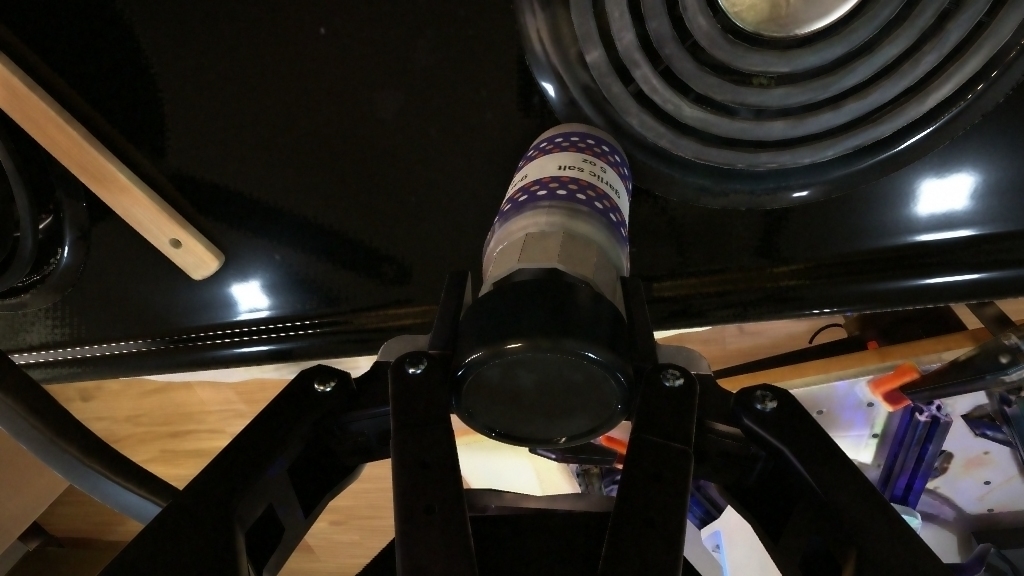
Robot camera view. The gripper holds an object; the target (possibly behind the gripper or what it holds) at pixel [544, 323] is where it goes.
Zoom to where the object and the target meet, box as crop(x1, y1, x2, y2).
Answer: crop(380, 190, 640, 450)
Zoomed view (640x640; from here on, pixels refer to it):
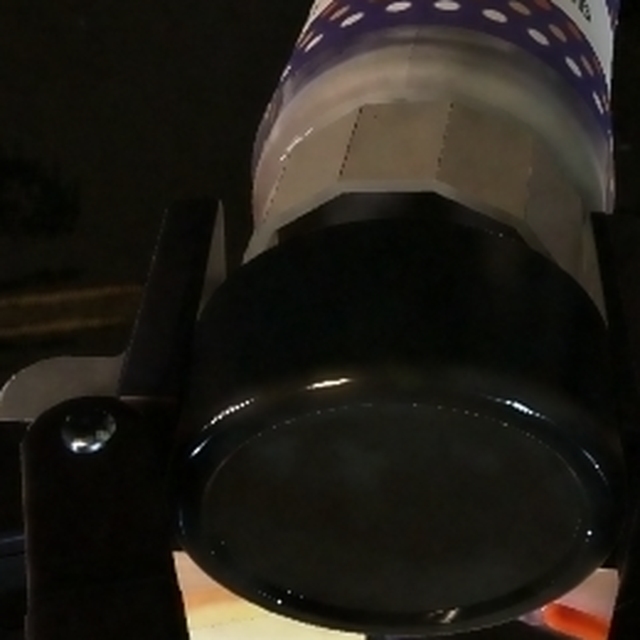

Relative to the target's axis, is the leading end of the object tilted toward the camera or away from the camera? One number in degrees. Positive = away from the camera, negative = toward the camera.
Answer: -9

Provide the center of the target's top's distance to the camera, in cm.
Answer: 15.3 cm

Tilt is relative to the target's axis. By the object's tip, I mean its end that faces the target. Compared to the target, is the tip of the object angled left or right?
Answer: Left.

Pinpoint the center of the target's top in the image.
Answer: (403, 328)

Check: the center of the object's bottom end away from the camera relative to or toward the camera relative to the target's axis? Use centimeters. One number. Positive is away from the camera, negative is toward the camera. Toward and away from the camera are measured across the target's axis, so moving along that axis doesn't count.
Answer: 0.04

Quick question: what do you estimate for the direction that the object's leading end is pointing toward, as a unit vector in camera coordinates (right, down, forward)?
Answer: [0.07, -0.70, 0.71]

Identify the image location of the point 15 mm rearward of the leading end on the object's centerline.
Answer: (398, 474)

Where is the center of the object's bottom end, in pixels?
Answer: (403, 361)

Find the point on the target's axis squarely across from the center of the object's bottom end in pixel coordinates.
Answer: (397, 357)

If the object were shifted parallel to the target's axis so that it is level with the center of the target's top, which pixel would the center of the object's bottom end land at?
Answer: (409, 332)
